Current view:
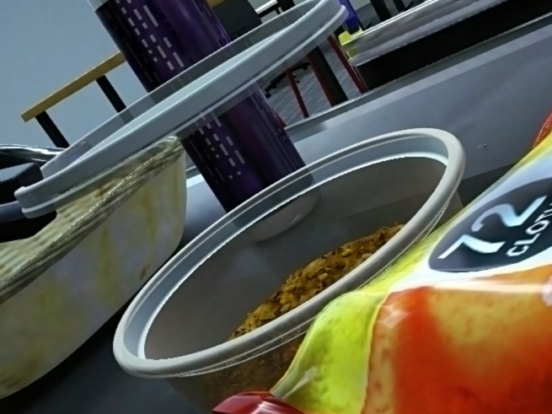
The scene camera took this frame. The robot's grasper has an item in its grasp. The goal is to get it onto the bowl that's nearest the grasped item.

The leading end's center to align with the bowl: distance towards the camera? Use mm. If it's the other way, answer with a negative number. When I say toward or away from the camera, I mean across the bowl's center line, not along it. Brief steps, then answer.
Leading end at (187, 108), bowl at (280, 232)
Gap along the axis ≈ 41.7 mm
Pushed straight on, it lands at (253, 211)
Its miss has a component of 31.5 px further from the camera
Scale that way ≈ 0.84 px/mm
Offset = 31.5 / 0.84 = 37.5 mm
Final answer: +37.5
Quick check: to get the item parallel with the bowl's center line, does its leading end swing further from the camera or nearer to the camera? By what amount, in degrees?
0°
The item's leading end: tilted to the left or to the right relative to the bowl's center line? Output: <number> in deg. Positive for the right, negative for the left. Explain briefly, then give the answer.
Leading end at (187, 108)
10 mm back along its center line: (170, 82)
If it were straight, that would be at (171, 82)
The difference has a component of 0.3 px to the left
At about 3.06 px/mm, that's 0.3 / 3.06 = 0.1 mm
Its back end leans asin(0.1 / 10) = 1° that way, so its leading end points to the right
Final answer: +1
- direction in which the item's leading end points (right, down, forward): [0.50, 0.81, 0.31]
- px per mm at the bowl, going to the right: 3.3
